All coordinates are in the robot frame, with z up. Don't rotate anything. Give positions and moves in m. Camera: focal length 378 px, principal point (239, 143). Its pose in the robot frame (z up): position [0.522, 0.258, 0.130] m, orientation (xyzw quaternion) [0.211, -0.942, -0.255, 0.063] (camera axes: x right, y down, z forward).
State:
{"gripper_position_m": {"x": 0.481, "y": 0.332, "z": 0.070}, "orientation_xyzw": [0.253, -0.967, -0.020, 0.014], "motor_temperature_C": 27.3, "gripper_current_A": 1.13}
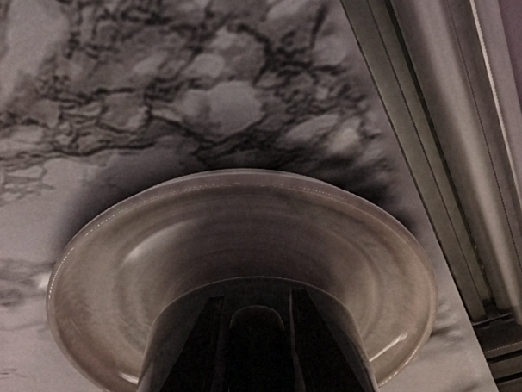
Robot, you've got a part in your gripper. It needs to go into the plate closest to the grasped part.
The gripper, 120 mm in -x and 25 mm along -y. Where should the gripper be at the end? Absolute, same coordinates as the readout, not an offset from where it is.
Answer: {"x": 0.361, "y": 0.307, "z": 0.070}
